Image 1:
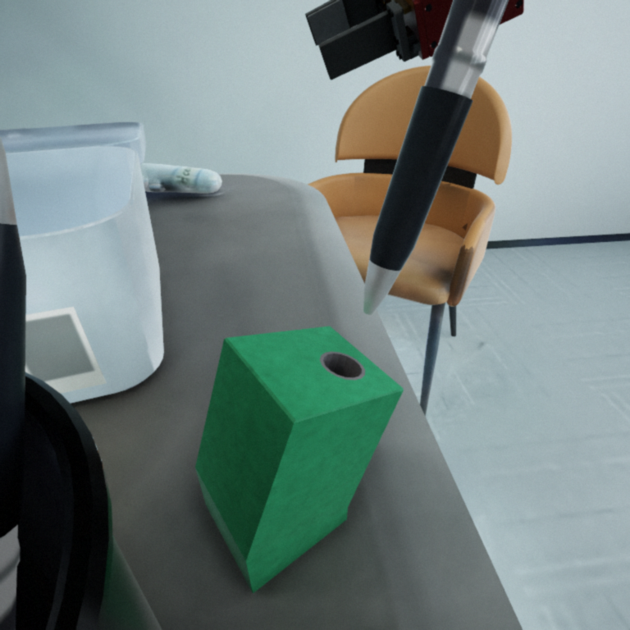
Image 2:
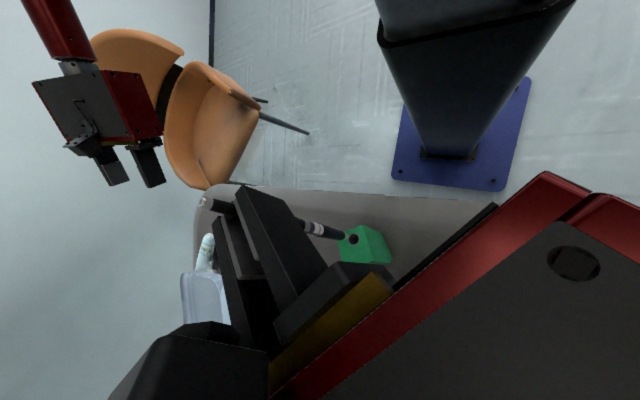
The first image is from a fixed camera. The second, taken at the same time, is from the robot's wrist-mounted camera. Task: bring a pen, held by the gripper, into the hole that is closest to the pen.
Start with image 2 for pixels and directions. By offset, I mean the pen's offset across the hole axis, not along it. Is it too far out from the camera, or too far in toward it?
Too far in toward the camera, 3.3 mm.
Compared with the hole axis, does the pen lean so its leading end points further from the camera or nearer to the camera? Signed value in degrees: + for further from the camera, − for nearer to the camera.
1
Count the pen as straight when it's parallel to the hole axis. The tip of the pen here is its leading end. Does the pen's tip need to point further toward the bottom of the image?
Yes
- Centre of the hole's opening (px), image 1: (342, 365)
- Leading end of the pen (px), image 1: (367, 312)
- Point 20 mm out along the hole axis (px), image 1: (365, 304)
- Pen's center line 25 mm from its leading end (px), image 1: (401, 220)
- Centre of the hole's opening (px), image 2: (353, 239)
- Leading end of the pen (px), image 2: (348, 237)
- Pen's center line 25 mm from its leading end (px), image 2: (335, 234)
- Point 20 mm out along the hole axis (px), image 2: (345, 236)
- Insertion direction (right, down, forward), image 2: [0.57, 0.29, 0.77]
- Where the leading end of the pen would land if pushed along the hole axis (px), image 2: (356, 239)
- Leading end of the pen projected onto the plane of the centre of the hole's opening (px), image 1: (344, 371)
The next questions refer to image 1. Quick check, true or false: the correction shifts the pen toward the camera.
False
